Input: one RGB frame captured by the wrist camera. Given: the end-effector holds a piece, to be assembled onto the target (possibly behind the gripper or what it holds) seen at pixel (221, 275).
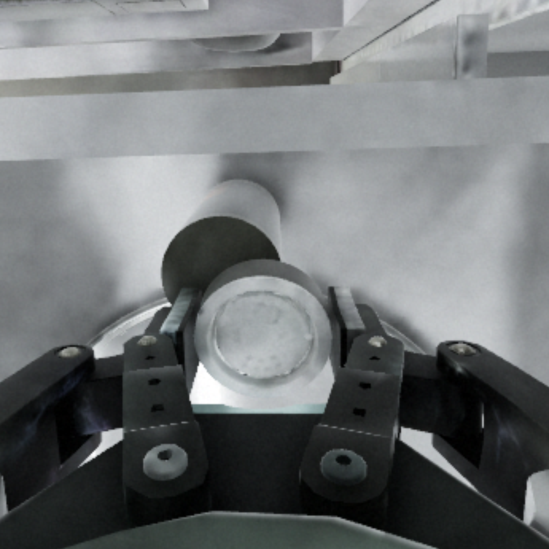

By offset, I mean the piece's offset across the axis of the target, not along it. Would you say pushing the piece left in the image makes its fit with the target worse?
No
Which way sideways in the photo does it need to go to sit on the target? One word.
left
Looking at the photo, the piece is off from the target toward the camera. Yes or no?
No
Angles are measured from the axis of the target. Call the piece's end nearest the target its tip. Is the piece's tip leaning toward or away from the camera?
It's leaning toward the camera.
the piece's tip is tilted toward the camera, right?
yes
